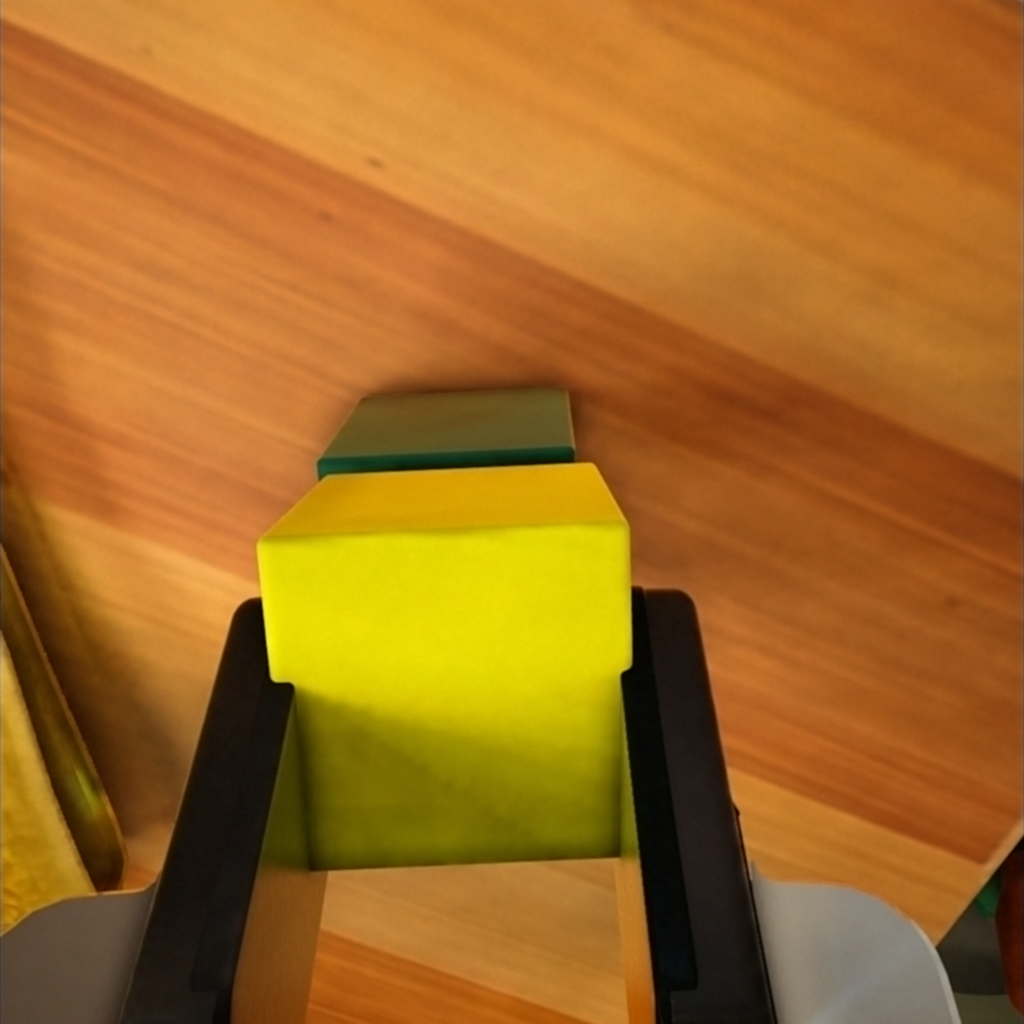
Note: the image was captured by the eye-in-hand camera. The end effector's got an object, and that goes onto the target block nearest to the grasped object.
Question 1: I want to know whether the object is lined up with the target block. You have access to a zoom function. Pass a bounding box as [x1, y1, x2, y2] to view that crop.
[170, 280, 690, 800]
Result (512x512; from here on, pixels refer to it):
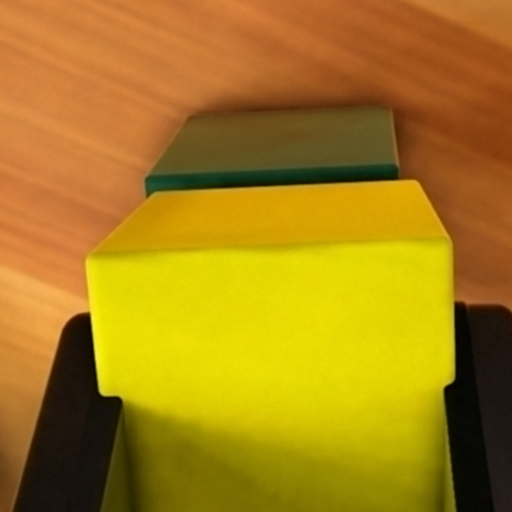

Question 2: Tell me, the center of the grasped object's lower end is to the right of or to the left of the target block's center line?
right

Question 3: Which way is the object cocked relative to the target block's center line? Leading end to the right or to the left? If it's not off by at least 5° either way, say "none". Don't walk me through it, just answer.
none

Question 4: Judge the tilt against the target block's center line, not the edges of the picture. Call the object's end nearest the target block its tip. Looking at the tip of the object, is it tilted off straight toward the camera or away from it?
Away

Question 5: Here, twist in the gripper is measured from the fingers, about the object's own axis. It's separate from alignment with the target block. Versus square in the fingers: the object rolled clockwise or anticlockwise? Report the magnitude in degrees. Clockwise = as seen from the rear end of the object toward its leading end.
anticlockwise, 1°

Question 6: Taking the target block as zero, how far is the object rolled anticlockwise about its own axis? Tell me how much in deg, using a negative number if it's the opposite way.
0

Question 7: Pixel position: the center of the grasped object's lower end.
[292, 313]

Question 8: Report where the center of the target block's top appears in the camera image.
[279, 289]

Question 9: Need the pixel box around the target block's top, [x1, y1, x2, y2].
[140, 164, 407, 401]

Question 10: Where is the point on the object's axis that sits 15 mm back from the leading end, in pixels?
[286, 359]

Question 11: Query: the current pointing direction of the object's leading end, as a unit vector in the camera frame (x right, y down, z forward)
[-0.01, -0.21, 0.98]

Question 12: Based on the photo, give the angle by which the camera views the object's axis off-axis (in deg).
17°

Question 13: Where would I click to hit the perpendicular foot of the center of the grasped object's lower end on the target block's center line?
[275, 311]
